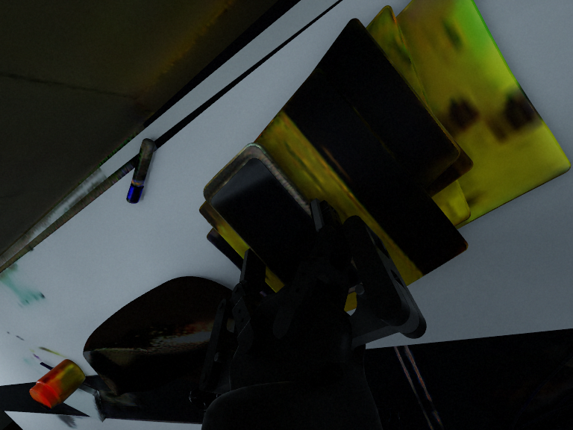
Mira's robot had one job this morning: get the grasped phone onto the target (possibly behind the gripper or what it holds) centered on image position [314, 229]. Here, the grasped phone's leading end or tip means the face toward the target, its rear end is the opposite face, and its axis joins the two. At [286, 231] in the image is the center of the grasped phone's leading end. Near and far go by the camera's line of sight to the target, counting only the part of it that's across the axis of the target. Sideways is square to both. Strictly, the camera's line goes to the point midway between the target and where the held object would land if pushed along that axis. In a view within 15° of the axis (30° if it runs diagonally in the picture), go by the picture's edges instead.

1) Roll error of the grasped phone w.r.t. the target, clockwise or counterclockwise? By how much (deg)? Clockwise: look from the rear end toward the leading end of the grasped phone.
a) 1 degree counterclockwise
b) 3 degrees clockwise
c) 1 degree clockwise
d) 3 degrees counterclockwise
b
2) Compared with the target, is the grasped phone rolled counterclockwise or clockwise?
clockwise
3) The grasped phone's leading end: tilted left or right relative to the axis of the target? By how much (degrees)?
left, 3 degrees
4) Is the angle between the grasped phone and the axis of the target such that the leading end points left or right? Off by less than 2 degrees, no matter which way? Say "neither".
left
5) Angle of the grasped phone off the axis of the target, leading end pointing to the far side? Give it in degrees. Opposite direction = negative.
0
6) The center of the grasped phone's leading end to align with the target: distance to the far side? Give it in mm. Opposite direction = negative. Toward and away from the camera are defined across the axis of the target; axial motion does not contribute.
-13
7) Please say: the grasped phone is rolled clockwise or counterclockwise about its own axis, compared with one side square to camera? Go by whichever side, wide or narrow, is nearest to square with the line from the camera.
clockwise
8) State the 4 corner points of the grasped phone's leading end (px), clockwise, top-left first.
[256, 135], [372, 274], [309, 305], [204, 190]
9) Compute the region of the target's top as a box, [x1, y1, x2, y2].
[195, 63, 478, 331]
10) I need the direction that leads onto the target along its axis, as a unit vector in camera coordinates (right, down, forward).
[0.28, -0.34, 0.90]
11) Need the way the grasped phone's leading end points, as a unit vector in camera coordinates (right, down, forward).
[0.23, -0.36, 0.90]
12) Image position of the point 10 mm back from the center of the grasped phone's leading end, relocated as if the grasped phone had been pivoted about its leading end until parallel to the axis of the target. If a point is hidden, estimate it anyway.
[283, 236]
